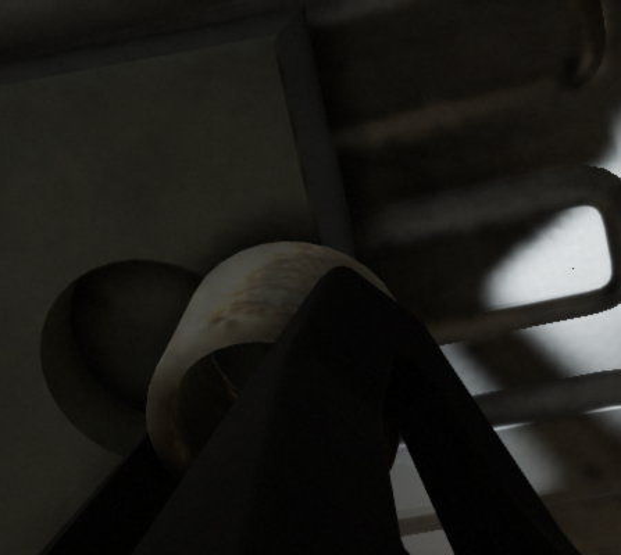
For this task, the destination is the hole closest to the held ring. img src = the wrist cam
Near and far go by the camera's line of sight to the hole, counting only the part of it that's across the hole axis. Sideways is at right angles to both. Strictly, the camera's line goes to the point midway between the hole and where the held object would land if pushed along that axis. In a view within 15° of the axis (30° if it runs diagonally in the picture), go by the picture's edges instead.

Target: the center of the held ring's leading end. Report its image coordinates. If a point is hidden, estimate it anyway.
(298, 338)
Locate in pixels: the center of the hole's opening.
(152, 366)
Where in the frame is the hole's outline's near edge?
(193, 271)
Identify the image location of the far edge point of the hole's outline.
(114, 453)
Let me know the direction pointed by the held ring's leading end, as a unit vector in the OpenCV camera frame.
[0.11, -0.47, 0.88]
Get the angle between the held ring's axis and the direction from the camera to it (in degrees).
33 deg
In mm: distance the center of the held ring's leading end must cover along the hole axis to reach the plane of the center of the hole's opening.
1.4 mm
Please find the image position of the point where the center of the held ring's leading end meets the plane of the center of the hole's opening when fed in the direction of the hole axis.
(299, 334)
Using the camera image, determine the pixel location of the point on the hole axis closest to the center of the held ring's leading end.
(149, 371)
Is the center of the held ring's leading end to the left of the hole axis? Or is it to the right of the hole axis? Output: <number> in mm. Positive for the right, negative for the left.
16.1
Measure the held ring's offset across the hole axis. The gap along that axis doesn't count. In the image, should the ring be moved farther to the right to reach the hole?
No
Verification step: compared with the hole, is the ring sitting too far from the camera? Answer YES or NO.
NO
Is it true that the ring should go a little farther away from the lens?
Yes
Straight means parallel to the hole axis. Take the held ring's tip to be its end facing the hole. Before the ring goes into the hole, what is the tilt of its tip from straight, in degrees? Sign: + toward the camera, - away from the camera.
+6°
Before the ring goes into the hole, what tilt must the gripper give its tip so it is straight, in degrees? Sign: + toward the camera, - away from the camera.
-6°
